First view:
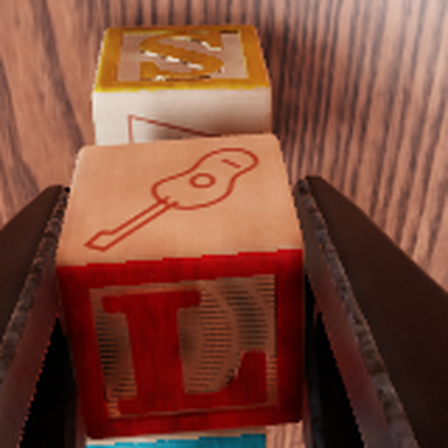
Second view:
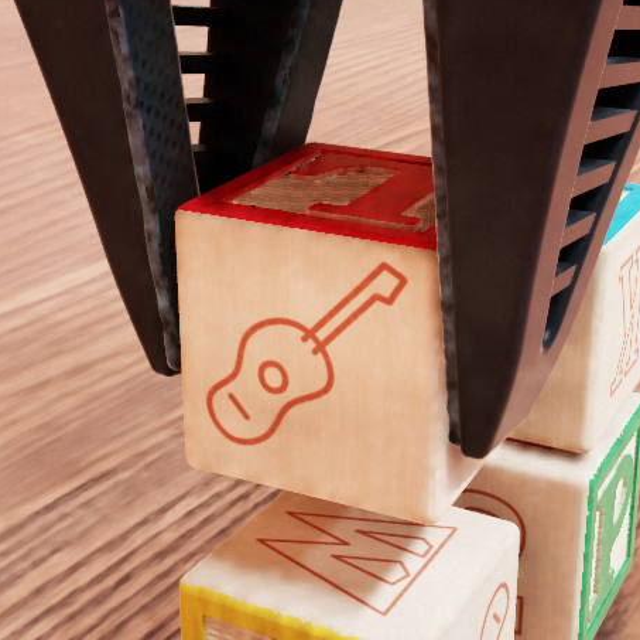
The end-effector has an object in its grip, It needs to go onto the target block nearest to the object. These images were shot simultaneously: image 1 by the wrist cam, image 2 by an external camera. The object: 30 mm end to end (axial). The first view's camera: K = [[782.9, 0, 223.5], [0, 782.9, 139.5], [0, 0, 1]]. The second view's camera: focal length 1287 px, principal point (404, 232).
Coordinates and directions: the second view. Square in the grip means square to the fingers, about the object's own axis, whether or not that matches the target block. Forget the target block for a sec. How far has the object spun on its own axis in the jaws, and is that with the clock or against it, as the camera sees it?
2 degrees against the clock
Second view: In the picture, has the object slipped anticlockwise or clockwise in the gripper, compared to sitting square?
anticlockwise
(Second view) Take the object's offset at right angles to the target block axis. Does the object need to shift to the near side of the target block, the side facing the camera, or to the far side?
near
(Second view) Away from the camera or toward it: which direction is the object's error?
Away from the camera.
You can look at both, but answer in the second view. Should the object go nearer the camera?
Yes
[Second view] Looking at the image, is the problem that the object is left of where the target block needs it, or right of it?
It's right of it.
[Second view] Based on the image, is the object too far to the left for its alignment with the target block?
No
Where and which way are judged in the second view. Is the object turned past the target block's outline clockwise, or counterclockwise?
counterclockwise
